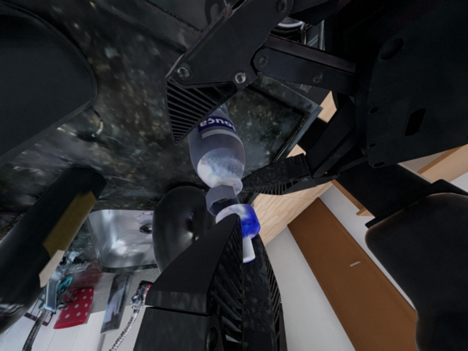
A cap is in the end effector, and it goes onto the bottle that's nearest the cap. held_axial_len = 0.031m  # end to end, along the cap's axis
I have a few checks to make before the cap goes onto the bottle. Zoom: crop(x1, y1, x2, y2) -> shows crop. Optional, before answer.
crop(190, 180, 290, 280)
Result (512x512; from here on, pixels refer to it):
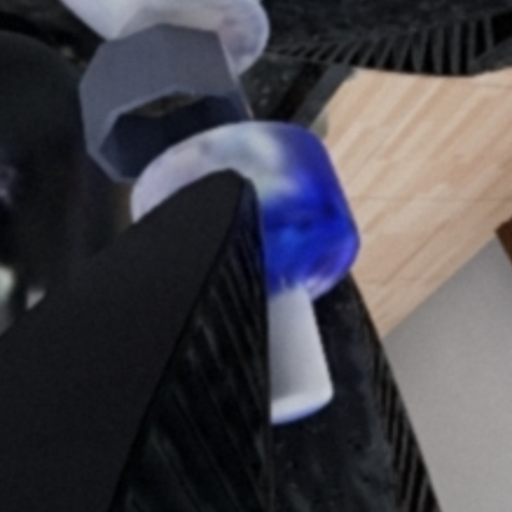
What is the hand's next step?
Shift the cap 0.65 cm left and 0.71 cm closer to the camera. Then slide it straight on.
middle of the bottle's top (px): x=173, y=138
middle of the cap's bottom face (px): x=230, y=182
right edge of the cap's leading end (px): x=327, y=155
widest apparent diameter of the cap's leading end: 204 px
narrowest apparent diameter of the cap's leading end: 107 px
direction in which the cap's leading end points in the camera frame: [-0.23, -0.66, 0.71]
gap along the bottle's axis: 0.53 cm
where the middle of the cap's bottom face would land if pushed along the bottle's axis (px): x=222, y=151
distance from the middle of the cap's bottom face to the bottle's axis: 0.96 cm
